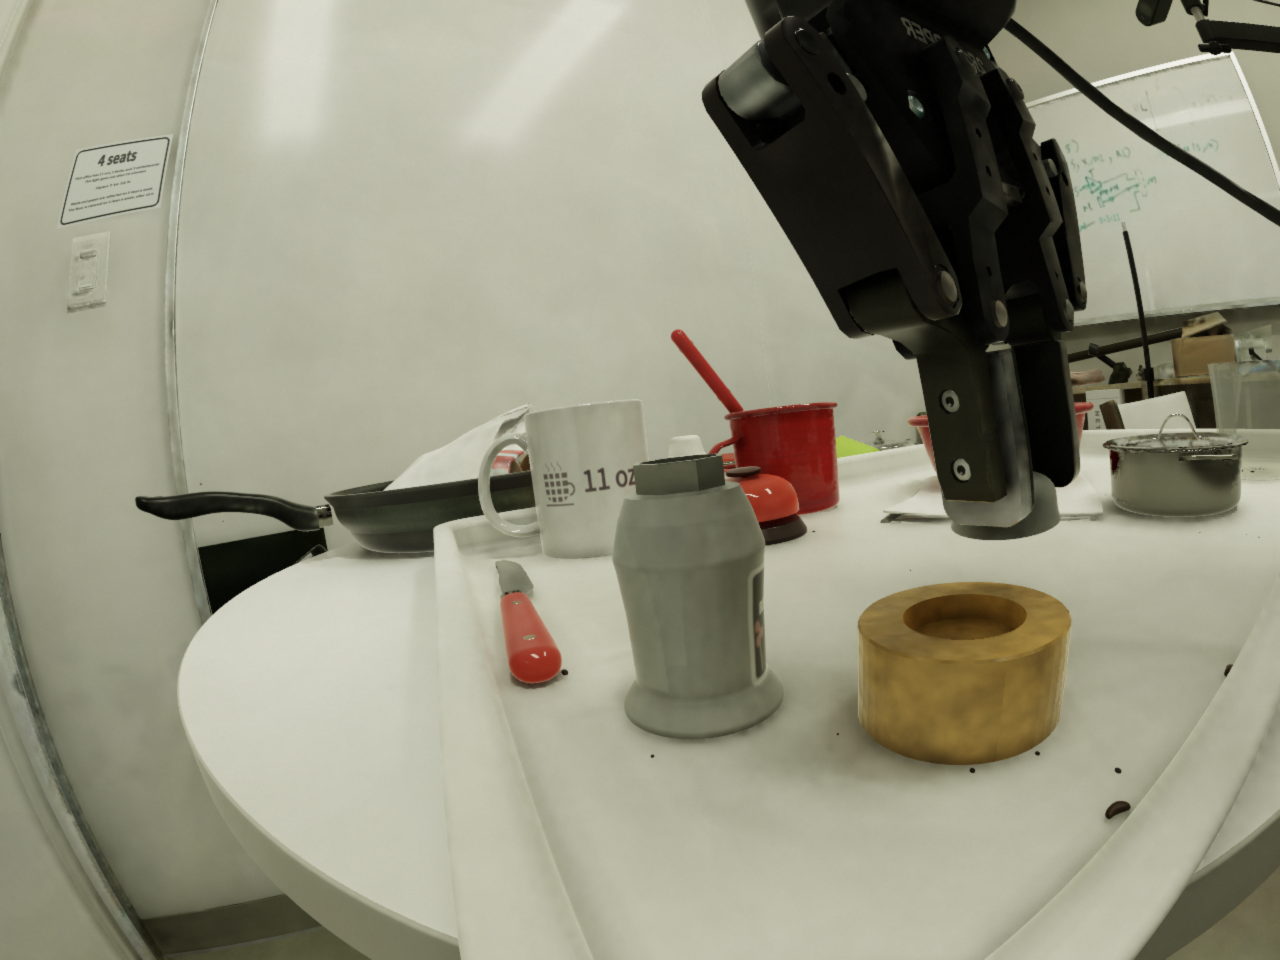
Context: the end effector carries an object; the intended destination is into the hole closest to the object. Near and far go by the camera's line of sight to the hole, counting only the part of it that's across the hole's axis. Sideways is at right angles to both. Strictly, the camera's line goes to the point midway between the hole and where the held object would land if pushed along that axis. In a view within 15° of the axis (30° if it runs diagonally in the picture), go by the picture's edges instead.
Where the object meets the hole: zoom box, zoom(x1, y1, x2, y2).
zoom(800, 370, 1140, 710)
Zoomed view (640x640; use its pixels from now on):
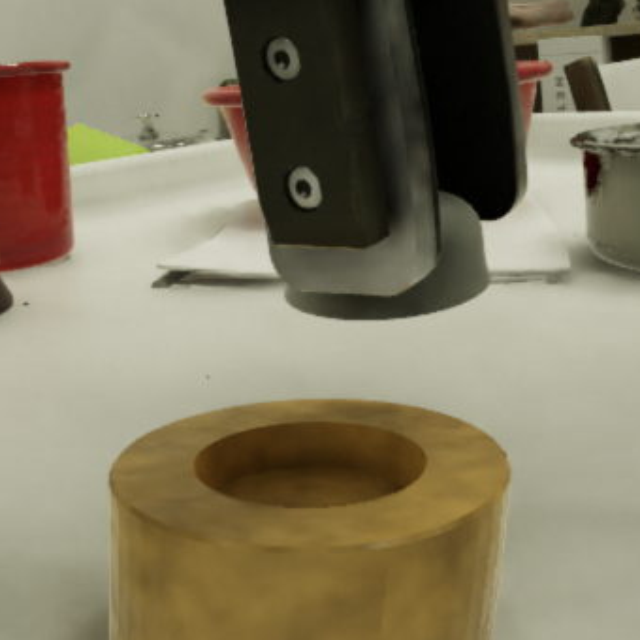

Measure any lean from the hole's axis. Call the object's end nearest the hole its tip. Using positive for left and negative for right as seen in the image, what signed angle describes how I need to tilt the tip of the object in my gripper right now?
3°

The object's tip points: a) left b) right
b

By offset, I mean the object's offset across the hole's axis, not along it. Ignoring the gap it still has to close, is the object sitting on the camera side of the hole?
No

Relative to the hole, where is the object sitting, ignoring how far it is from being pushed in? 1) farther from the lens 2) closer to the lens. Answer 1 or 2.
1

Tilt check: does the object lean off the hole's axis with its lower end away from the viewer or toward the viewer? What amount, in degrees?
Away, 5°
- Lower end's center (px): [387, 284]
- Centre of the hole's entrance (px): [310, 460]
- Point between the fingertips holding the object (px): [408, 245]
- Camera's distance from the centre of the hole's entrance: 14.6 cm
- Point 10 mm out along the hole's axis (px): [311, 385]
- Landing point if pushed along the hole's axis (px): [386, 416]
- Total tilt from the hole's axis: 6°
